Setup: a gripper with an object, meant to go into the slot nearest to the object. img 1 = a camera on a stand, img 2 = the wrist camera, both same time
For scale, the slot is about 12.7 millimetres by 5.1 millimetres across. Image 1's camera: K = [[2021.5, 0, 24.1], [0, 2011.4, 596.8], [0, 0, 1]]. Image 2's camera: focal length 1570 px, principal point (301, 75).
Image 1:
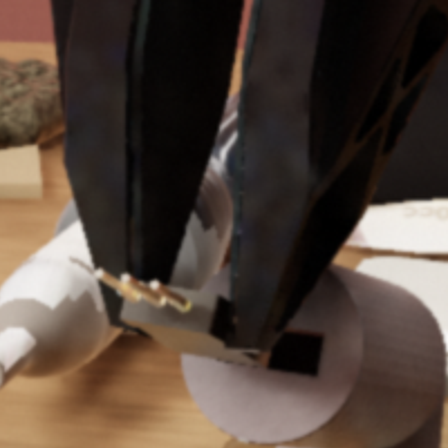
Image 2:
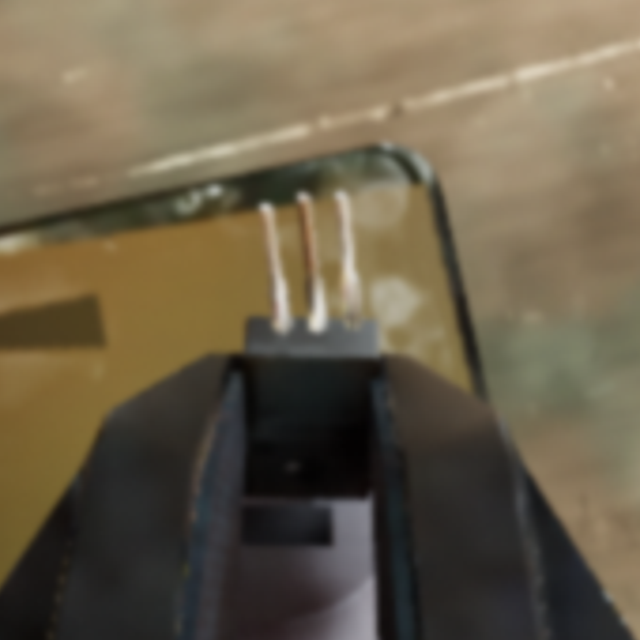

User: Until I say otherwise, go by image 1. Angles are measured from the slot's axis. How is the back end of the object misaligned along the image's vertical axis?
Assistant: Tilted up
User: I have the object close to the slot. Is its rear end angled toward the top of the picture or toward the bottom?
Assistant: Top
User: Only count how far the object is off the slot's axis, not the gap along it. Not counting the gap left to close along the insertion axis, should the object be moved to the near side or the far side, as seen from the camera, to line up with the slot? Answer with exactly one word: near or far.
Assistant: near
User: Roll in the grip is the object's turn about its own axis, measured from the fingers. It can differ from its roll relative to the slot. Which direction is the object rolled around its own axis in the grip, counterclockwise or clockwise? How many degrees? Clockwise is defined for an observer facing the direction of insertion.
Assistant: Clockwise, 1°
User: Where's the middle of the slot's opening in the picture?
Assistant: (269, 347)
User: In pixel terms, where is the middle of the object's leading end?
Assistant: (225, 341)
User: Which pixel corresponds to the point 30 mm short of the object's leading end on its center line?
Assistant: (130, 278)
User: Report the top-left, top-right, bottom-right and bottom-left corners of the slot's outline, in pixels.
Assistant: (223, 318), (324, 333), (316, 376), (216, 360)
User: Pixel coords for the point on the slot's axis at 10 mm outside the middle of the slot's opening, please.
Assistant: (239, 341)
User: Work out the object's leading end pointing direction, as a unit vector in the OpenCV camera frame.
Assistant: [0.41, 0.10, 0.90]
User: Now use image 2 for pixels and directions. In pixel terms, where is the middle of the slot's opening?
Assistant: (261, 525)
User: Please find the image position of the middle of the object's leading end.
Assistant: (302, 478)
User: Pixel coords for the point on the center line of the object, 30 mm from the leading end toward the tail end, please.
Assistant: (303, 213)
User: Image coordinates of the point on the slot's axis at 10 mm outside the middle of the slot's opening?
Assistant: (262, 435)
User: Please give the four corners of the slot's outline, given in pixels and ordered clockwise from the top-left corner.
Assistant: (192, 504), (332, 506), (333, 546), (188, 544)
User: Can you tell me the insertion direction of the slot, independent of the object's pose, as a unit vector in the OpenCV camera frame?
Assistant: [-0.01, 0.90, 0.44]
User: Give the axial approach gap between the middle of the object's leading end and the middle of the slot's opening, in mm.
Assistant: 5.1 mm
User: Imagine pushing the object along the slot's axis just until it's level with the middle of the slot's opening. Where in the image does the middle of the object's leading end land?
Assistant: (302, 523)
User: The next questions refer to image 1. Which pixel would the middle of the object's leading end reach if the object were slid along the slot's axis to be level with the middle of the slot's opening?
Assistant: (241, 344)
